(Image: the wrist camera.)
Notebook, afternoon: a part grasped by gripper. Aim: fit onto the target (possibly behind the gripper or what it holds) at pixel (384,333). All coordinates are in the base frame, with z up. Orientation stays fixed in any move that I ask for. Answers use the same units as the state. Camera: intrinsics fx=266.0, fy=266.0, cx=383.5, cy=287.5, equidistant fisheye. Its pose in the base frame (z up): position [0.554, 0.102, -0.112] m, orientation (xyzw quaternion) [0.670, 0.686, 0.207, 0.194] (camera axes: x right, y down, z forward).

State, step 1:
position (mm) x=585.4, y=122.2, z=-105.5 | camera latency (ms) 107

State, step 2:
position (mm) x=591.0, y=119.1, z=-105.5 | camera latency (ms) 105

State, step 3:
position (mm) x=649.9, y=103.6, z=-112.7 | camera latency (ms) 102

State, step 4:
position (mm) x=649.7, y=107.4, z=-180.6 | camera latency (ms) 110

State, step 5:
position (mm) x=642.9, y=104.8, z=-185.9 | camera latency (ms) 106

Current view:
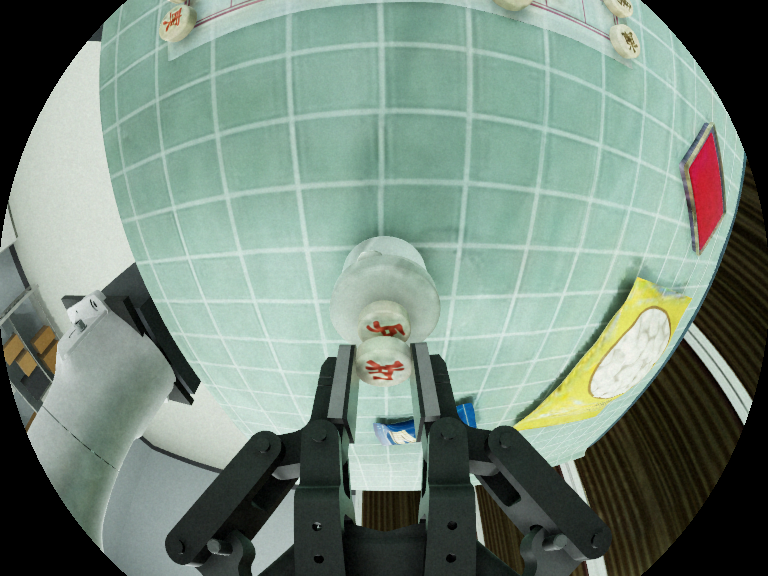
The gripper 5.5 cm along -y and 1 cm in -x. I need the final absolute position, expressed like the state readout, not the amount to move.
x=632.9, y=49.8, z=-185.9
